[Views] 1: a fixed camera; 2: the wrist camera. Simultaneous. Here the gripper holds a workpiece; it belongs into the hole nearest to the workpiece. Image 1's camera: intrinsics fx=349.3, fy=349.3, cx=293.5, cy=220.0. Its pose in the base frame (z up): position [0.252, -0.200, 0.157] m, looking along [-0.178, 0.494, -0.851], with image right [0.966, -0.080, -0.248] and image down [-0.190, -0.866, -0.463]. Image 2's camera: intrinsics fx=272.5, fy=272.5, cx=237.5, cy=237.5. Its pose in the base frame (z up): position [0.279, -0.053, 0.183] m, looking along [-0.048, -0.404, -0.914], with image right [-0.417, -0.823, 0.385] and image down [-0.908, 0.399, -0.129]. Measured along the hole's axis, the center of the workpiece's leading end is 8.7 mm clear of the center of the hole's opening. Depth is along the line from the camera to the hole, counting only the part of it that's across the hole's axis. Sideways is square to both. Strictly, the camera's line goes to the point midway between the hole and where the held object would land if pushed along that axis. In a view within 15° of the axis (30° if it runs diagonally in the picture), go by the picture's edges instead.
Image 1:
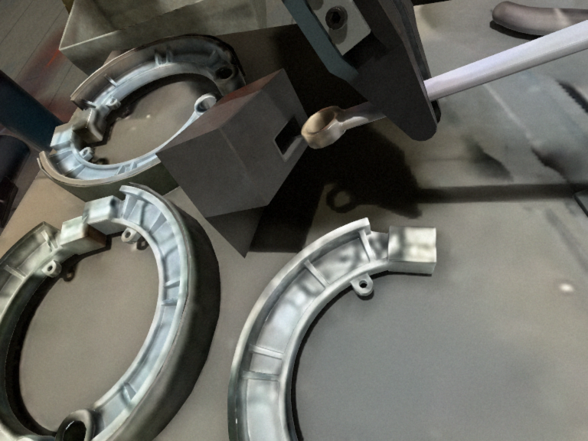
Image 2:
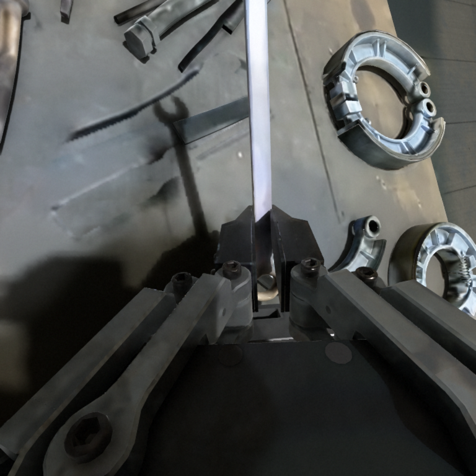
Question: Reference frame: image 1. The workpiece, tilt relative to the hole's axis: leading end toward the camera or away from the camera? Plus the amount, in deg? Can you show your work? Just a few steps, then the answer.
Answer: If it were straight, the workpiece would be seen about 60° from end-on
It's seen about 60° from end-on
Its back end leans 60 - 60 = 0°
So: 0°
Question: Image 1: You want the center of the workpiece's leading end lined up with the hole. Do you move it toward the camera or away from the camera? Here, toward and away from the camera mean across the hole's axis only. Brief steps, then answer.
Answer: Image 1: leading end at (305, 133), hole at (290, 137)
Image 2: leading end at (264, 298), hole at (259, 314)
Let g be the gap along the axis, d the offset away from image 1's camera, and s the offset downward in image 1
s ≈ 0.5 mm
In image 1 it looks 6.0 mm out along the axis: 0.85 g + 0.53 d = 6.0
In image 2 it looks 2.5 mm across the axis (right is positive): -0.97 d + 0.24 s = 2.5
Solving: g = 8.6 mm, d = -2.5 mm
So: Away
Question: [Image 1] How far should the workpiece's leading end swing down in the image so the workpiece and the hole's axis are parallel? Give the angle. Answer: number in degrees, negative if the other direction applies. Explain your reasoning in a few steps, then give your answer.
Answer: Leading end at (305, 133)
50 mm back along its center line: (445, 84)
If it were straight, that would be at (446, 88)
The difference has a component of 4.2 px up in the image
At about 3.51 px/mm, that's 4.2 / 3.51 = 1.2 mm
Its back end leans asin(1.2 / 50) = 1° that way, so its leading end points down in the image
So: -1
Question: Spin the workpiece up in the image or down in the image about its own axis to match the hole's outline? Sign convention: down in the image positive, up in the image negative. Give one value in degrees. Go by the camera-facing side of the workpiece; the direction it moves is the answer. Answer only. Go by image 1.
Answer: -11
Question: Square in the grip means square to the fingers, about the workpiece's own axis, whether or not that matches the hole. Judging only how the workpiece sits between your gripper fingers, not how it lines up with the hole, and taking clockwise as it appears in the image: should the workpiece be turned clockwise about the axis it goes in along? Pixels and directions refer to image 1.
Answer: Yes
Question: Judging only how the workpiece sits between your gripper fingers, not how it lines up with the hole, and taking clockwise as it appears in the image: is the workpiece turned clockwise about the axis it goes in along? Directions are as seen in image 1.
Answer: No
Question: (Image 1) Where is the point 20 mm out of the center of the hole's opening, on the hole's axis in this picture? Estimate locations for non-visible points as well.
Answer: (334, 122)
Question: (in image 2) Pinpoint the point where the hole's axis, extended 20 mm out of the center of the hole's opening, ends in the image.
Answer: (258, 277)
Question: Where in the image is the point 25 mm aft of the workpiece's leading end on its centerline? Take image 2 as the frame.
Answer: (263, 251)
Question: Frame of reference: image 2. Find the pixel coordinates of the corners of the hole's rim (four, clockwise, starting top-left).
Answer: (239, 310), (277, 307), (281, 317), (240, 320)
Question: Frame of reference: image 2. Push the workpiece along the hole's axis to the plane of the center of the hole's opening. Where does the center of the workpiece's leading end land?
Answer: (264, 314)
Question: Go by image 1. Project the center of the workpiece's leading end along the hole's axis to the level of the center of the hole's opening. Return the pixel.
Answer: (287, 139)
